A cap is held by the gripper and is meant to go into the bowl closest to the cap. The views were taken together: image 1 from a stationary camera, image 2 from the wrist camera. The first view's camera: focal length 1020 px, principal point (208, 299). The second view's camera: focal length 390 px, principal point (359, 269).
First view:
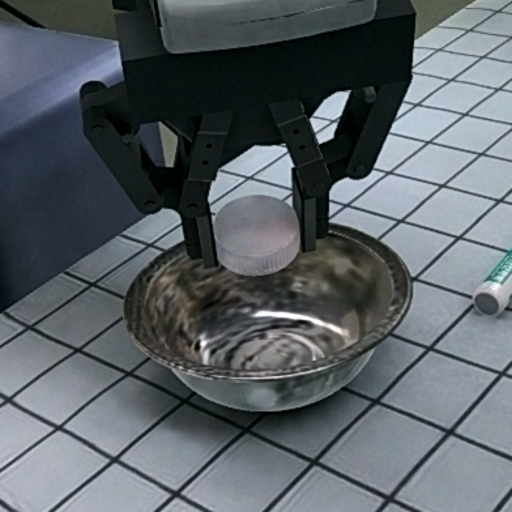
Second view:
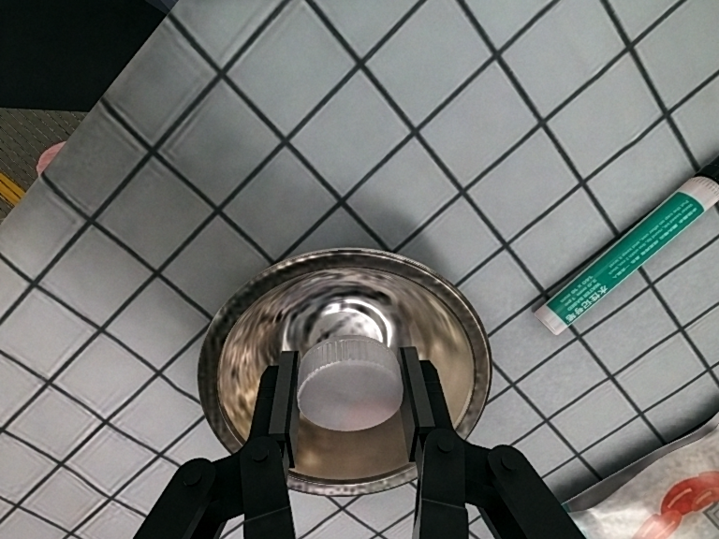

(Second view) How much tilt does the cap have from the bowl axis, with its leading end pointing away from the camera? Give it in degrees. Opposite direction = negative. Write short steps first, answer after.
If it were straight, the cap would be seen about 35° from end-on
It's seen about 48° from end-on
Its back end leans 48 - 35 = 13° further from the camera, so its leading end points nearer to the camera
Final answer: -13

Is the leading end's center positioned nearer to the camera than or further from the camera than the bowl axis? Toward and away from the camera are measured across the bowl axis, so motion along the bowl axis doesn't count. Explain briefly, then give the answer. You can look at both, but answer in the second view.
The second view: leading end at (349, 370), bowl at (349, 387)
The first view: leading end at (256, 245), bowl at (266, 288)
Let g be the gap along the axis, d the offset away from the second view's camera, and s the offset to the right in the second view
s ≈ 0.1 mm
In the second view it looks -6.5 mm out along the axis: 0.6 g + 0.8 d = -6.5
In the first view it looks 20.7 mm out along the axis: 0.83 g - 0.55 d + 0.08 s = 20.7
Solving: g = 13.1 mm, d = -17.9 mm
Final answer: nearer
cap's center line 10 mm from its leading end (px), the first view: (255, 230)
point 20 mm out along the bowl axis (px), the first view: (262, 251)
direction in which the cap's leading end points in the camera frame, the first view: [0.09, 0.68, 0.73]
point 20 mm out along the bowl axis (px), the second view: (351, 418)
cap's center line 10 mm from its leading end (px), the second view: (350, 390)
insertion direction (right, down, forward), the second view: [-0.06, -0.35, 0.94]
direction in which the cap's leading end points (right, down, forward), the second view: [-0.06, -0.56, 0.83]
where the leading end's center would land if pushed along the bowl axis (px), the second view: (348, 353)
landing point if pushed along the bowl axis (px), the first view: (259, 268)
